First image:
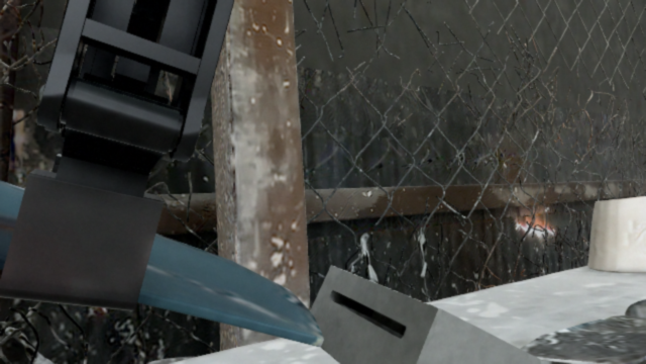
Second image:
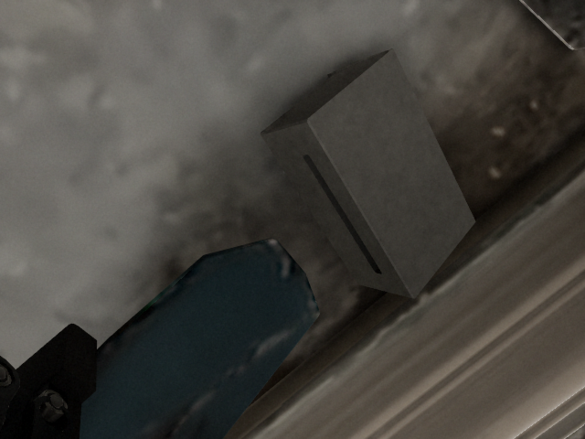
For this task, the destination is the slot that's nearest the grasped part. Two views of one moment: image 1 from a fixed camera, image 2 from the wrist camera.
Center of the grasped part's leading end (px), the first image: [307, 311]
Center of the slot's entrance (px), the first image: [361, 310]
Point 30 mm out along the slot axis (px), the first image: [268, 266]
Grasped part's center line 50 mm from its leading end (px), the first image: [107, 246]
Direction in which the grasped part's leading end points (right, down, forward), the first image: [0.82, 0.39, 0.41]
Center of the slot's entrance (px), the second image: [344, 218]
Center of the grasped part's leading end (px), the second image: [297, 262]
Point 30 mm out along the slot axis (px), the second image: [267, 296]
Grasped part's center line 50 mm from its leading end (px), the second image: [150, 411]
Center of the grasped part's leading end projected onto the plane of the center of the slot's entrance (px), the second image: [335, 223]
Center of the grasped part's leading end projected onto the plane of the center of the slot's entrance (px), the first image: [357, 333]
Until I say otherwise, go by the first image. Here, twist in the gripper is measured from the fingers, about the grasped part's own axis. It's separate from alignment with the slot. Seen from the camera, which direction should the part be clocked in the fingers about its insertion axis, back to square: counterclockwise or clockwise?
counterclockwise
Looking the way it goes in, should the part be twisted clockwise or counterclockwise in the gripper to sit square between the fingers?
It should be twisted counterclockwise in the gripper.
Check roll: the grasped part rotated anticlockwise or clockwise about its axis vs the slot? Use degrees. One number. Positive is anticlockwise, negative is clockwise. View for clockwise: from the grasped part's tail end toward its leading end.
-10
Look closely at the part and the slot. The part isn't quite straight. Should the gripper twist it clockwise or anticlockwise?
anticlockwise
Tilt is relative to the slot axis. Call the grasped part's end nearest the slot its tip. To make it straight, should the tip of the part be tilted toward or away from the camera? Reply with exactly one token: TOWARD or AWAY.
TOWARD
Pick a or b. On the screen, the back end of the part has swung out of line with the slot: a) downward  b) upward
a
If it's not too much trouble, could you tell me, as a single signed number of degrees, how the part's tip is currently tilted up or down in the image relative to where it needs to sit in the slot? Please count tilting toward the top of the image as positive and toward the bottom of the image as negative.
+5°
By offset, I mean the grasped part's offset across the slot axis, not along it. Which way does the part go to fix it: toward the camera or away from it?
Away from the camera, 2.1 mm.
